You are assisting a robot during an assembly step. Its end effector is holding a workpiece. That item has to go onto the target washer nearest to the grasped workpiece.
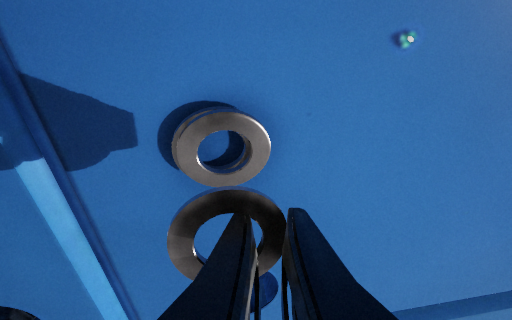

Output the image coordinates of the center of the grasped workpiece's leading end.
(228, 236)

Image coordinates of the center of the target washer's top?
(224, 153)

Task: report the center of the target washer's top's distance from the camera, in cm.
12.7 cm

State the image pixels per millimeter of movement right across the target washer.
3.2

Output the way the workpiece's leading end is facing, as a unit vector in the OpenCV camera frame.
[-0.16, -0.46, 0.87]

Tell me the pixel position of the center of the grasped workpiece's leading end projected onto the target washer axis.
(235, 234)

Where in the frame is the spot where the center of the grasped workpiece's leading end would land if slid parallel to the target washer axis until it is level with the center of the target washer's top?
(218, 154)

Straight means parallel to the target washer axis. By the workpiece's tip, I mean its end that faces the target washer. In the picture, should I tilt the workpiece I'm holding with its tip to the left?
No

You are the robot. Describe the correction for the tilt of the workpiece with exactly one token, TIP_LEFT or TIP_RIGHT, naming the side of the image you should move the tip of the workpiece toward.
TIP_RIGHT

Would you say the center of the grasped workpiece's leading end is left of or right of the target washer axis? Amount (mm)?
2.0 mm left

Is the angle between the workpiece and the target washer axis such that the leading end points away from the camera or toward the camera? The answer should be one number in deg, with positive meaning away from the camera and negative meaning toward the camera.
10
